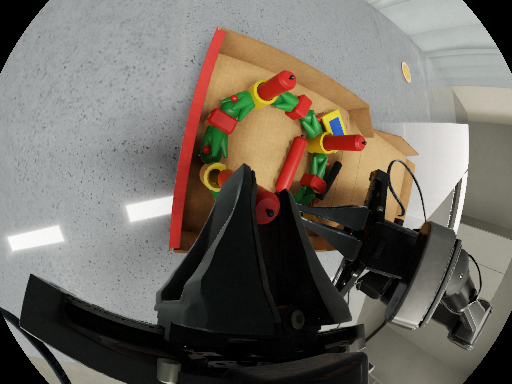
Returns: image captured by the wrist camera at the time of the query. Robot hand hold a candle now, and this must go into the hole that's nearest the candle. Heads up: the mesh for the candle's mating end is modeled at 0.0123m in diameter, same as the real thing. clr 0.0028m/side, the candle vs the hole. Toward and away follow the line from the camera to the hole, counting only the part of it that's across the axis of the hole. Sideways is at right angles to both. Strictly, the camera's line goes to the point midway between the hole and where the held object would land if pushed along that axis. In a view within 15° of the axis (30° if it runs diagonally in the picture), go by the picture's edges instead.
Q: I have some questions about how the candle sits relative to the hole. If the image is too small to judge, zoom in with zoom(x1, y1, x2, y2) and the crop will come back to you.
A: zoom(170, 110, 270, 210)
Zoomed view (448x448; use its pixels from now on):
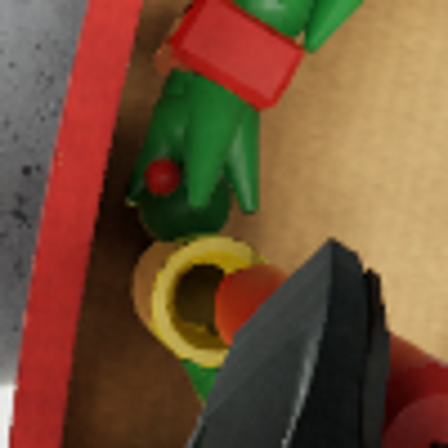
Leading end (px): [246, 299]
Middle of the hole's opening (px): [216, 301]
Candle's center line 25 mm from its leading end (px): [284, 329]
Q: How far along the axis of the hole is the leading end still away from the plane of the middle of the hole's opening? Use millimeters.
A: Can't tell exactly when looking along the axis: roughly 0 to 8 mm. A side view would settle it.
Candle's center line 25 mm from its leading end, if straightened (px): [287, 317]
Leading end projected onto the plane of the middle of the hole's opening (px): [242, 297]
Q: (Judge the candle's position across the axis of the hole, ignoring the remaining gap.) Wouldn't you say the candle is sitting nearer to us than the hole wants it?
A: No
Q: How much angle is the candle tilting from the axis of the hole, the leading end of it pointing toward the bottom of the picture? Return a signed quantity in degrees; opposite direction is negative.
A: -4
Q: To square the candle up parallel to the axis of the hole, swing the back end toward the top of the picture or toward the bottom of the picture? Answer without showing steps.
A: Up
